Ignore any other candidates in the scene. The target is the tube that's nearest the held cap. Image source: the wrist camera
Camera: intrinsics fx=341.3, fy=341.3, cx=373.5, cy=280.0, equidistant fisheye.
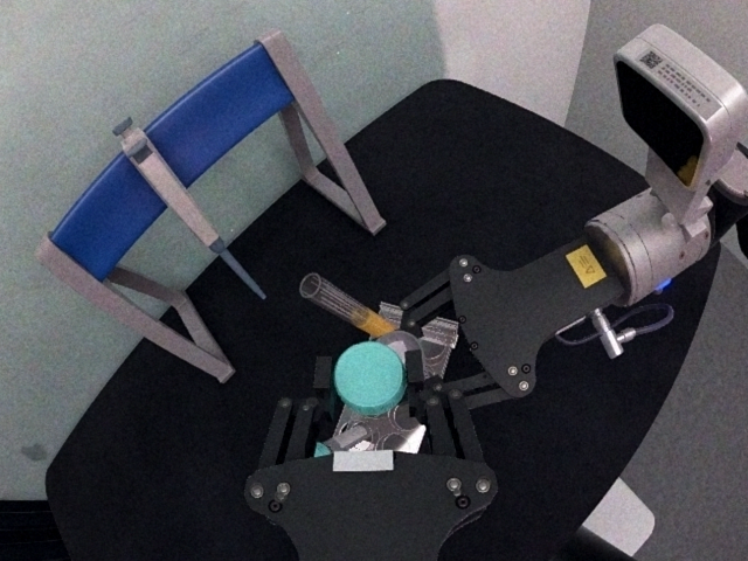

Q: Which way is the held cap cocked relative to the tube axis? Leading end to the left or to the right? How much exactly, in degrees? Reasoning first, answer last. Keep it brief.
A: Leading end at [371, 381]
10 mm back along its center line: [369, 376]
If it were straight, that would be at [367, 378]
The difference has a component of 2.3 px to the right
At about 2.11 px/mm, that's 2.3 / 2.11 = 1.1 mm
Its tail end leans asin(1.1 / 10) = 6° that way, so its leading end points to the left
=> 6° left

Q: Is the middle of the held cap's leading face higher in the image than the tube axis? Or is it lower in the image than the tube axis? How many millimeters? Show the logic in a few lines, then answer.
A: Leading end at [371, 381], tube at [396, 356]
Gap along the axis ≈ 6.0 mm
Pushed straight on, it lands at [373, 382]
Its miss has a component of 25.5 px toward the bottom of the picture
Scale that way ≈ 1.91 px/mm
Offset = 25.5 / 1.91 = 13.4 mm
=> 13.4 mm lower

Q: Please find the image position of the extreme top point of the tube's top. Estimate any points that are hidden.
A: [396, 330]

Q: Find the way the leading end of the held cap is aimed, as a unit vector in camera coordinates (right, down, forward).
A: [0.08, 0.52, 0.85]

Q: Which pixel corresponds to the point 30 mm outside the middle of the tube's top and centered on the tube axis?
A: [387, 342]

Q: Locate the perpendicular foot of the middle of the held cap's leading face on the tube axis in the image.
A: [395, 354]
